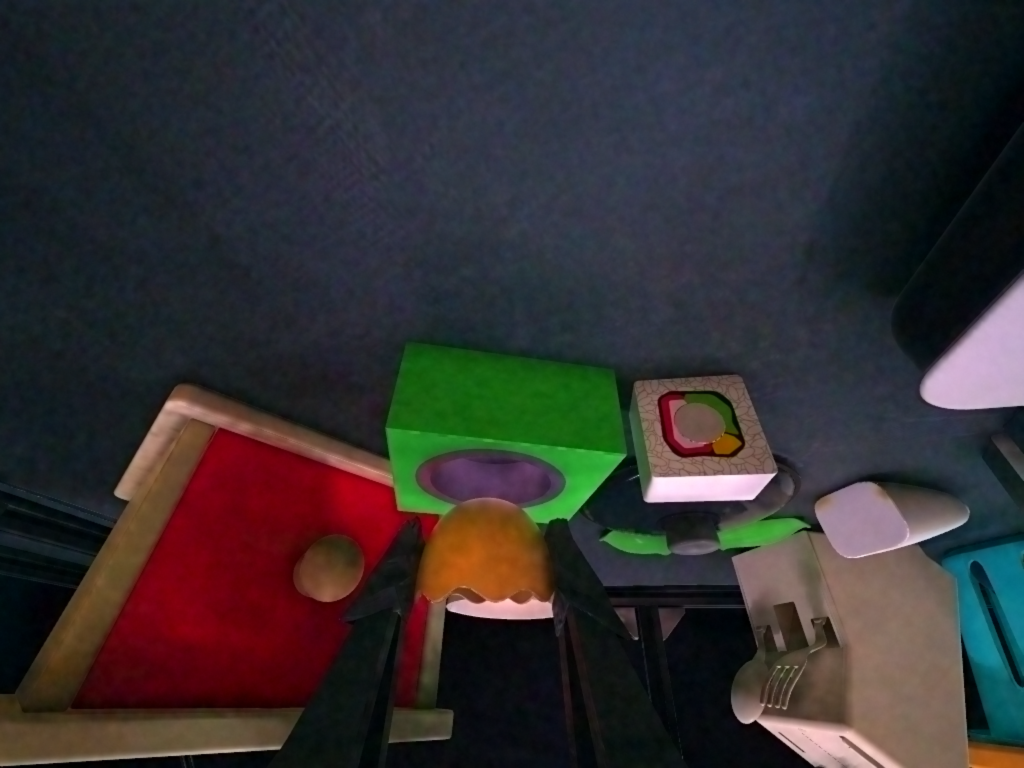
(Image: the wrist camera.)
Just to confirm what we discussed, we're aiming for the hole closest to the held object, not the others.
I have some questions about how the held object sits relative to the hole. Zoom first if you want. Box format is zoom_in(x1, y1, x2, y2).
zoom_in(380, 410, 640, 670)
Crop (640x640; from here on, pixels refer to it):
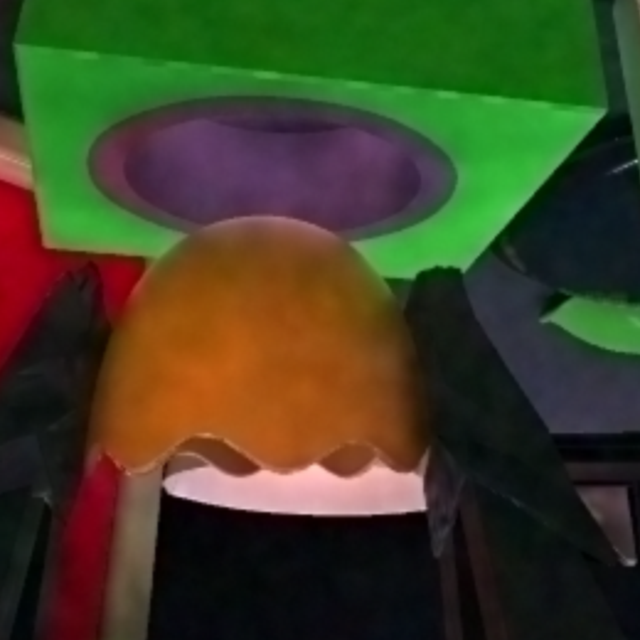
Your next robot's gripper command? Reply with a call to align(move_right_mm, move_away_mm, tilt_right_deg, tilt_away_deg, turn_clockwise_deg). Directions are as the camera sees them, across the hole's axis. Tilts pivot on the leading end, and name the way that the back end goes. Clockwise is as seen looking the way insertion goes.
align(0.5, 2.8, -1, -7, 0)
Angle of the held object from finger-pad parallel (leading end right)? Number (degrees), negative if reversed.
1
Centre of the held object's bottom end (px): x=266, y=220
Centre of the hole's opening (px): x=272, y=181
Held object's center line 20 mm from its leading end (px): x=260, y=378
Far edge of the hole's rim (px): x=268, y=234
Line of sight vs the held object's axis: 77°
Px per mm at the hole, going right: 6.9
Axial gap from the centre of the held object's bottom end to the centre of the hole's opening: 6.8 mm
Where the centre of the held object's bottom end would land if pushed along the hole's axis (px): x=269, y=174
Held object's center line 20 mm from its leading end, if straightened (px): x=256, y=374
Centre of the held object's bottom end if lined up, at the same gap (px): x=269, y=228
